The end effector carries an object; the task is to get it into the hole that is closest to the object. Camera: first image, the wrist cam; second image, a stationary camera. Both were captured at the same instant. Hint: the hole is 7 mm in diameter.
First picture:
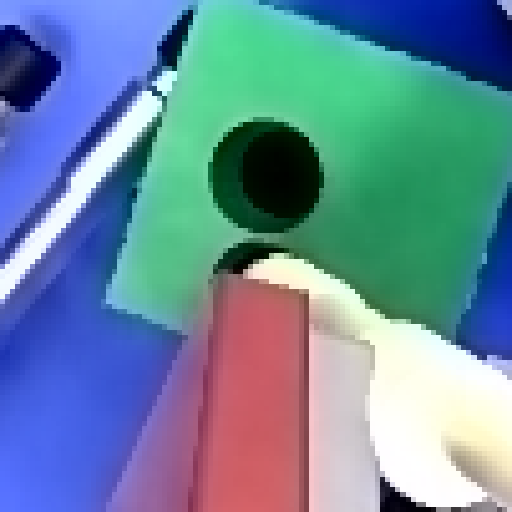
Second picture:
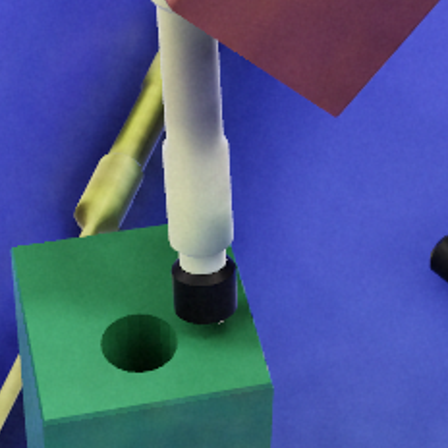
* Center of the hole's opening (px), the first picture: x=265, y=176
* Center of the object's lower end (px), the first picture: x=254, y=286
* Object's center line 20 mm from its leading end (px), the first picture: x=327, y=340
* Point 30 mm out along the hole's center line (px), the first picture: x=235, y=183
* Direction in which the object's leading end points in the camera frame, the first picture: [-0.28, -0.26, 0.92]
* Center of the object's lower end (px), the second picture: x=206, y=312
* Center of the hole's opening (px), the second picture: x=139, y=342
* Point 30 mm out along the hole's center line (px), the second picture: x=133, y=100
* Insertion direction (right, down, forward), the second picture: [-0.05, 0.75, 0.66]
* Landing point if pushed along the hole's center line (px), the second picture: x=206, y=320
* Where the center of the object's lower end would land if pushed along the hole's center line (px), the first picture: x=255, y=285

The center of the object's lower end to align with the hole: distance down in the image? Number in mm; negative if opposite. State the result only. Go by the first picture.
-6.7

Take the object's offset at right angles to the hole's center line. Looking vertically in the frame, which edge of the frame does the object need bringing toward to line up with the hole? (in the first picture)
The top edge

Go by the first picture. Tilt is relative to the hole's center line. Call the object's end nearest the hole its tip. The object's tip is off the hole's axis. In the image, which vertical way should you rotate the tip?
Down

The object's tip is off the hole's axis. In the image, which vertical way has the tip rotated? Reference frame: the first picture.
Up
